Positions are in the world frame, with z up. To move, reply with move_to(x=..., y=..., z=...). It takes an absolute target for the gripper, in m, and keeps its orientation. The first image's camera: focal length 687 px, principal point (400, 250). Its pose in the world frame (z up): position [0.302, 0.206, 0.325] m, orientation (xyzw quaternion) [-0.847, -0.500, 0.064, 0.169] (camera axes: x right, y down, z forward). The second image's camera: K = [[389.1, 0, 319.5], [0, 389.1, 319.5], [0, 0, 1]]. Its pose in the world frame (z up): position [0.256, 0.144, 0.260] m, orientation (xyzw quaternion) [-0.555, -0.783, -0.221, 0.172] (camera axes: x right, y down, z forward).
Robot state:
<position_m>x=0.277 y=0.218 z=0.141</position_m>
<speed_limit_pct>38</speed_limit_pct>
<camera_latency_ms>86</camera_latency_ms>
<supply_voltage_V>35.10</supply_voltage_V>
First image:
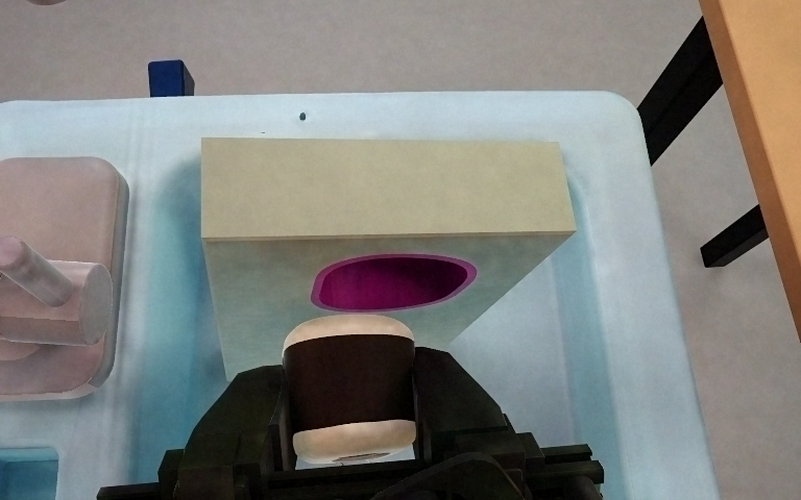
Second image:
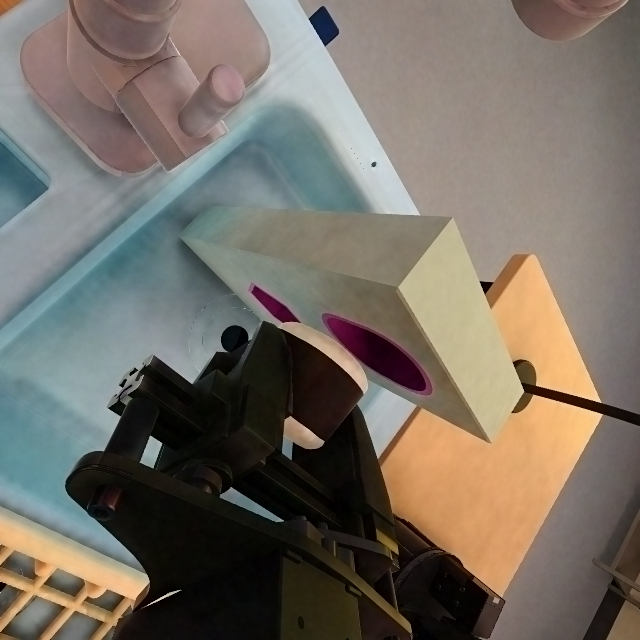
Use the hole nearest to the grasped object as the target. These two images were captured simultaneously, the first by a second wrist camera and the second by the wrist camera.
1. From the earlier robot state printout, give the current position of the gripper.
x=0.277 y=0.218 z=0.141
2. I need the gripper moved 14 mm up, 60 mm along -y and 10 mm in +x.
move_to(x=0.287, y=0.158, z=0.155)
